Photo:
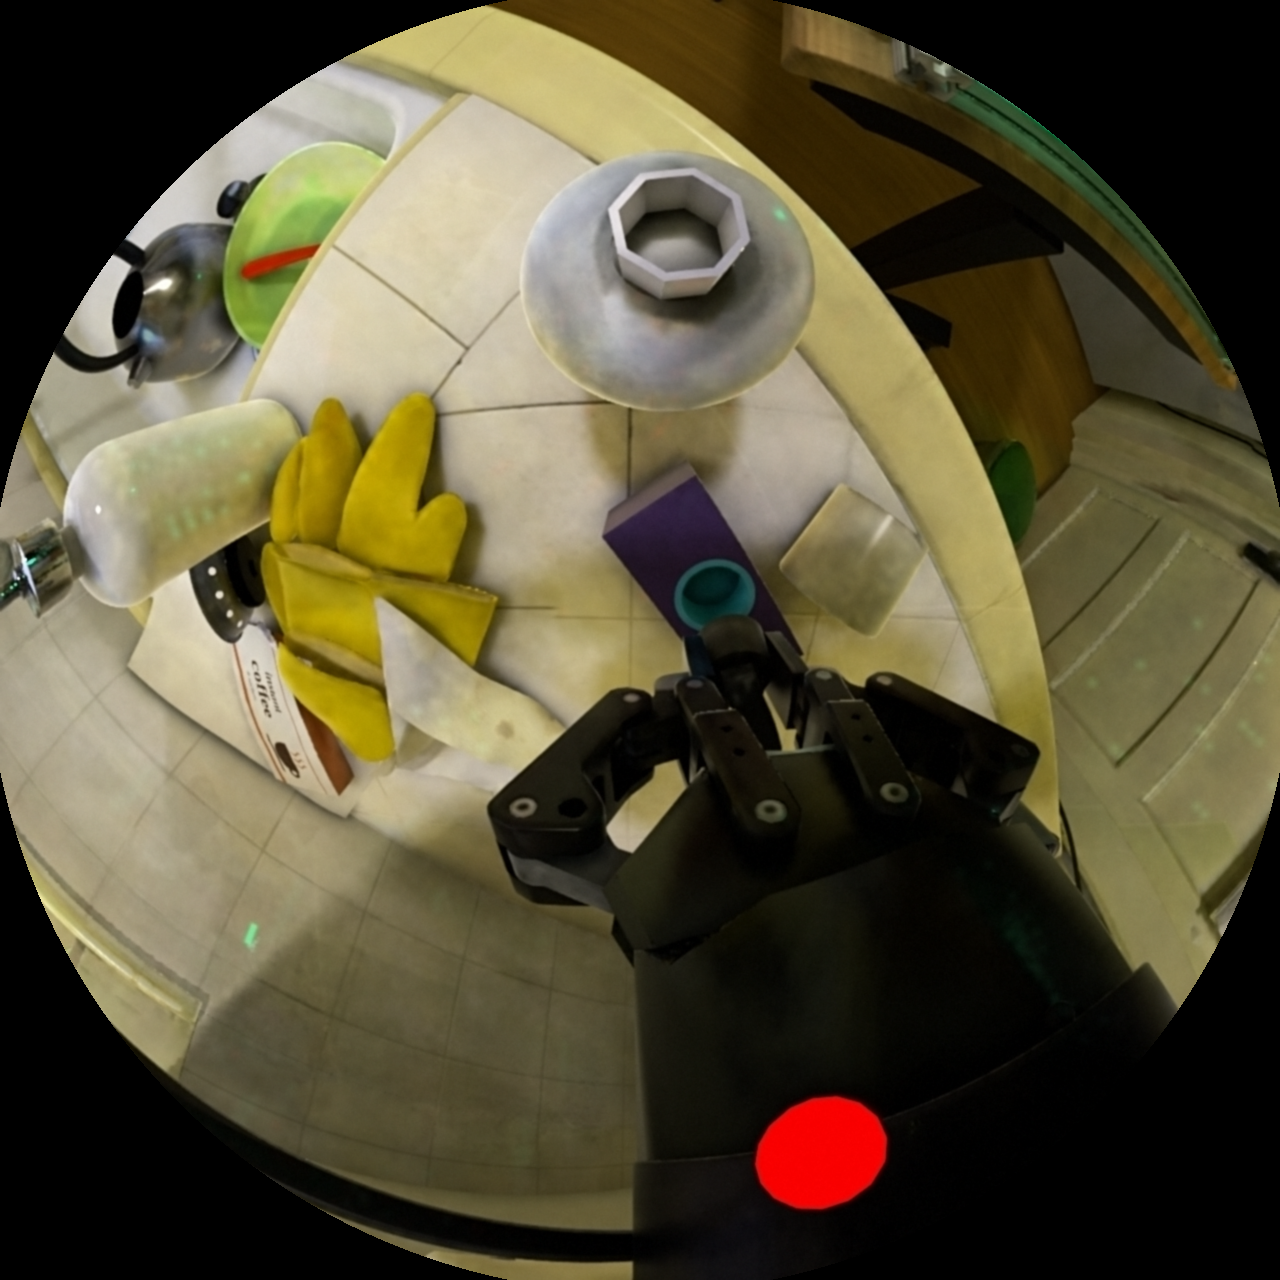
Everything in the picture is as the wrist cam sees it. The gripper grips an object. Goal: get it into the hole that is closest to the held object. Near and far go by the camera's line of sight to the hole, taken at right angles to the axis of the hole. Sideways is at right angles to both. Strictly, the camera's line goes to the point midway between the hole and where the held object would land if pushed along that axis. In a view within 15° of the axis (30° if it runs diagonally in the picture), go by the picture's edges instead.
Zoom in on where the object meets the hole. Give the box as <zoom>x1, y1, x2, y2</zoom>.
<zoom>600, 480, 880, 760</zoom>
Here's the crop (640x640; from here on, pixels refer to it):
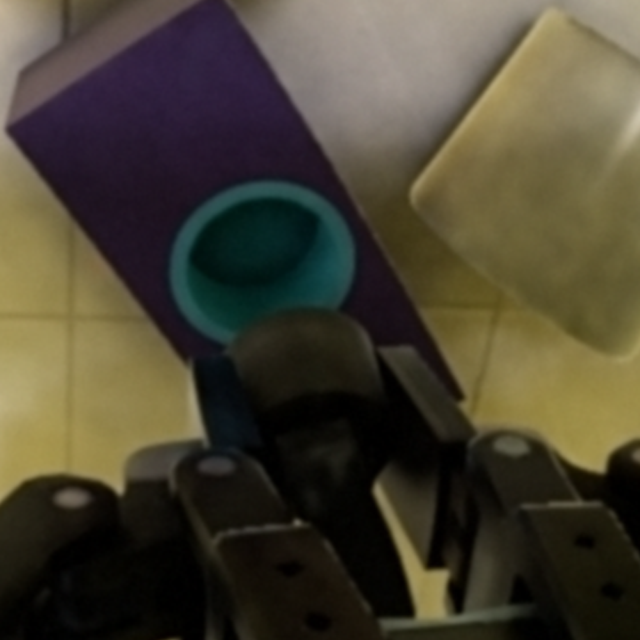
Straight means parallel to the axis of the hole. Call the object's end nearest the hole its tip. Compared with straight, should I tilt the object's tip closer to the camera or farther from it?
Farther from the camera.
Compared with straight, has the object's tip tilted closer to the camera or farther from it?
Closer to the camera.
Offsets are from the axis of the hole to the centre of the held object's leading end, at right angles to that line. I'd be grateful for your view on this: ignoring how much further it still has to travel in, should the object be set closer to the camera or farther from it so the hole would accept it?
closer
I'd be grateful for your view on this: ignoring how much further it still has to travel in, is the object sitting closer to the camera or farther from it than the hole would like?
farther
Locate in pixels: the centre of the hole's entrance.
(263, 268)
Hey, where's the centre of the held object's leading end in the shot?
(295, 366)
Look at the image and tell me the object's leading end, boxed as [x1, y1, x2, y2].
[217, 303, 371, 423]
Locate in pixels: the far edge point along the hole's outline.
(283, 332)
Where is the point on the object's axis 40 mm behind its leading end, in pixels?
(343, 548)
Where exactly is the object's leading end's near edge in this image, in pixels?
(276, 307)
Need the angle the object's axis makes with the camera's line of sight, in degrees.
42 degrees
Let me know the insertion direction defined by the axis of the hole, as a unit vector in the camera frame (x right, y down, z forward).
[0.01, -0.53, 0.85]
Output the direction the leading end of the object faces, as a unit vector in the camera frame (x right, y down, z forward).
[-0.03, -0.65, 0.76]
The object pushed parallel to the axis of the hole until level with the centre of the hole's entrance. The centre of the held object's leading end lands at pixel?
(271, 289)
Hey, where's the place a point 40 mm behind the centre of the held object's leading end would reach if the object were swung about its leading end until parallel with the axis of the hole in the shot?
(340, 518)
